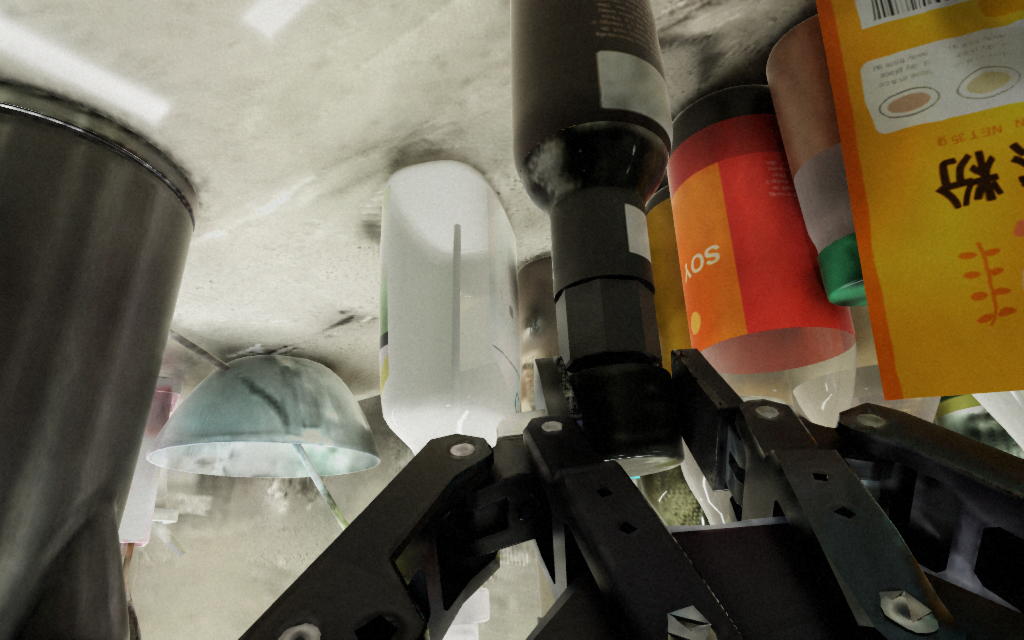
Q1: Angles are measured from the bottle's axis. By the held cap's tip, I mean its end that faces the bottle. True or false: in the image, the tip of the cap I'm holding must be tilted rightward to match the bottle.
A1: True
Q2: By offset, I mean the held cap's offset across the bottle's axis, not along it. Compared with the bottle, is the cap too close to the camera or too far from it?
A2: Too far
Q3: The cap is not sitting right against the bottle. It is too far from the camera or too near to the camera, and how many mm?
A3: Too far from the camera, by 3.7 mm.
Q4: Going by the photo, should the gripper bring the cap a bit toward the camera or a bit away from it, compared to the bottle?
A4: A bit toward the camera, 3.7 mm.
